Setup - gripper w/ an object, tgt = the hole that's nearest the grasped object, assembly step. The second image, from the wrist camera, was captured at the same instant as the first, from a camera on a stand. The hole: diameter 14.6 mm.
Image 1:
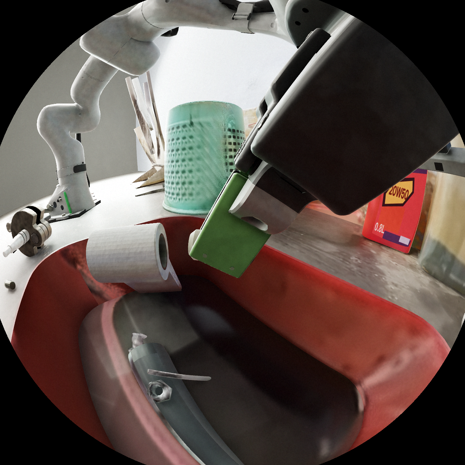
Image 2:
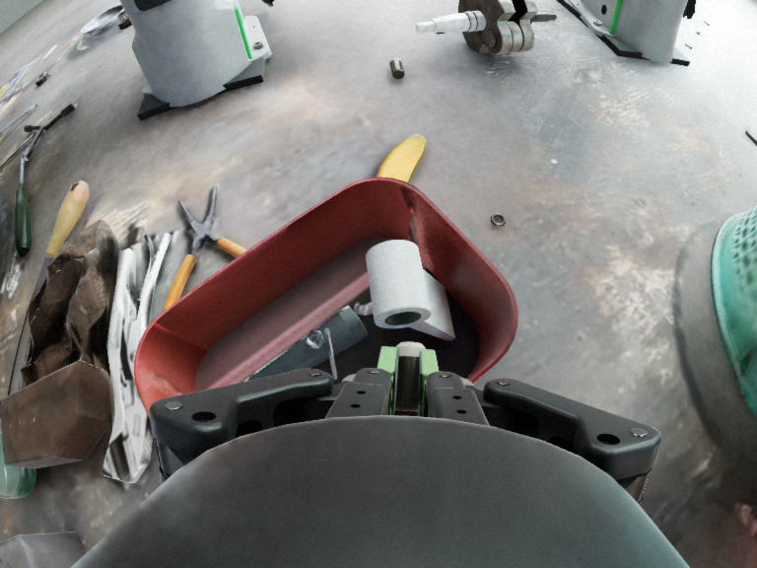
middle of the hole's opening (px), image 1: (163, 251)
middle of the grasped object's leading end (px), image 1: (190, 244)
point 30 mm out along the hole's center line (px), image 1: (227, 245)
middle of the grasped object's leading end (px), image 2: (410, 343)
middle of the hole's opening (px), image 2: (403, 318)
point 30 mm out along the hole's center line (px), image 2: (413, 382)
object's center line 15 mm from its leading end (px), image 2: (409, 377)
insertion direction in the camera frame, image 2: [-0.13, -0.89, 0.43]
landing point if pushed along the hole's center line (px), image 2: (406, 316)
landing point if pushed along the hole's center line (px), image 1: (163, 246)
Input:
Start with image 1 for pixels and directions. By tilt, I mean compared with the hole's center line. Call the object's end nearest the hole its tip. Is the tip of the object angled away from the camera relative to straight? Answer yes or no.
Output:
yes
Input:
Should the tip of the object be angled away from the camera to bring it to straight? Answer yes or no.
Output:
no
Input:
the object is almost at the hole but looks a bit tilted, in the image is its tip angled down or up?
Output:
its tip is angled up.
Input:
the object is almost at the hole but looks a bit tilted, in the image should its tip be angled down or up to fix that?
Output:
its tip should be angled down.
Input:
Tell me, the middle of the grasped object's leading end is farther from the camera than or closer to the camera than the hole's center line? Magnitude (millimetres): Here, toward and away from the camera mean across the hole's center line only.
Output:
0.5 mm farther
